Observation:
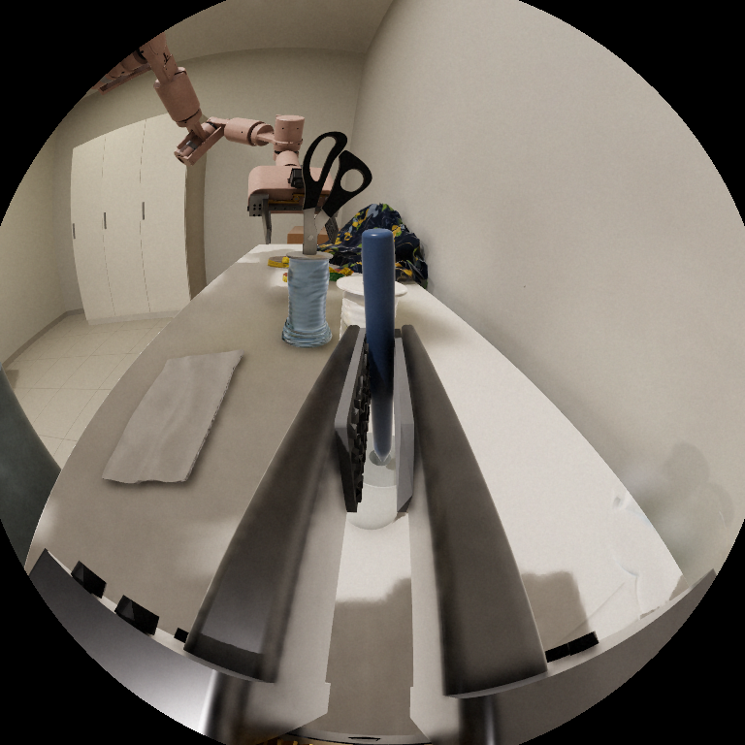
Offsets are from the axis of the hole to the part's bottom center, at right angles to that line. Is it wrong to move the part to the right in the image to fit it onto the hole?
Yes
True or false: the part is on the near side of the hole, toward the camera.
True
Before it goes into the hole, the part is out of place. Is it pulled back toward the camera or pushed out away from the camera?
Pulled back
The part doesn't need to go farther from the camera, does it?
Yes, it does.
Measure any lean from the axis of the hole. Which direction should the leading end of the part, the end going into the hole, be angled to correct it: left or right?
left
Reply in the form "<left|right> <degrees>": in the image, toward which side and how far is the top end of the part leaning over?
left 7
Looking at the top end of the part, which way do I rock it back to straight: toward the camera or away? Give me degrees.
Away from the camera, 10°
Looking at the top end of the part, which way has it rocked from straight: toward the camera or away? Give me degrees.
Toward the camera, 10°
